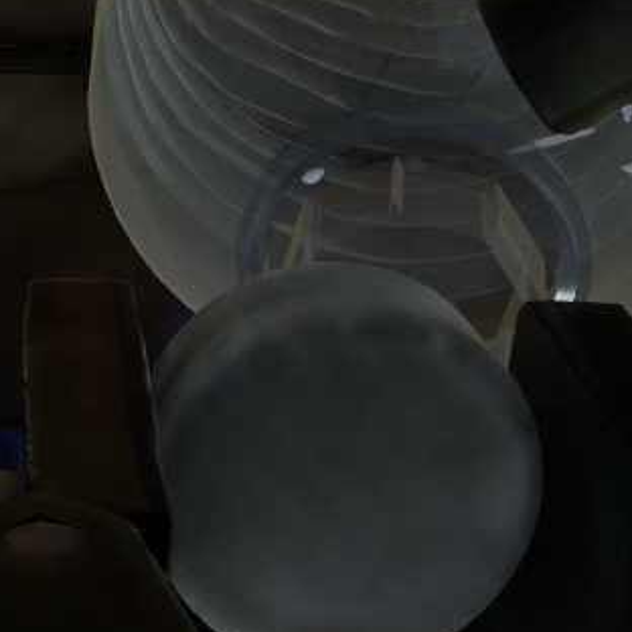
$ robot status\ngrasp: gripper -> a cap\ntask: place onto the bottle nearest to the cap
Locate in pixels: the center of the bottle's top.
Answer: (406, 317)
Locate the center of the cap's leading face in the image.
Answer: (317, 438)
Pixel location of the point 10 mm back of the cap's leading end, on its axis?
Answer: (344, 501)
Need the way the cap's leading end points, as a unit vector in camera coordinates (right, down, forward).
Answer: [-0.01, -0.35, 0.94]
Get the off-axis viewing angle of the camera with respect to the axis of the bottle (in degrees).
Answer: 31°
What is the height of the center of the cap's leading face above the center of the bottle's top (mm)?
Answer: 27.7 mm
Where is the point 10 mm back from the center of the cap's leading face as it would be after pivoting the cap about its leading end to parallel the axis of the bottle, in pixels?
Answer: (309, 522)
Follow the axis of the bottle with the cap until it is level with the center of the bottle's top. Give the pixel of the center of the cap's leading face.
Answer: (336, 246)
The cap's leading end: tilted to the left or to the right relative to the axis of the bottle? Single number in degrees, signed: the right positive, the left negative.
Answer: -13
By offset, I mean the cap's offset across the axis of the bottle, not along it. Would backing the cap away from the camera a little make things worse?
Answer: No
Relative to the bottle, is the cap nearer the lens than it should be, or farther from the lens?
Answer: Nearer
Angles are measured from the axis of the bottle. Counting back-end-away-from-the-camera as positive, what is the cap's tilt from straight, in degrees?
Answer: -10 degrees
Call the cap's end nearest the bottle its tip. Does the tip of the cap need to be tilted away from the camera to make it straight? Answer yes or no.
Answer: no
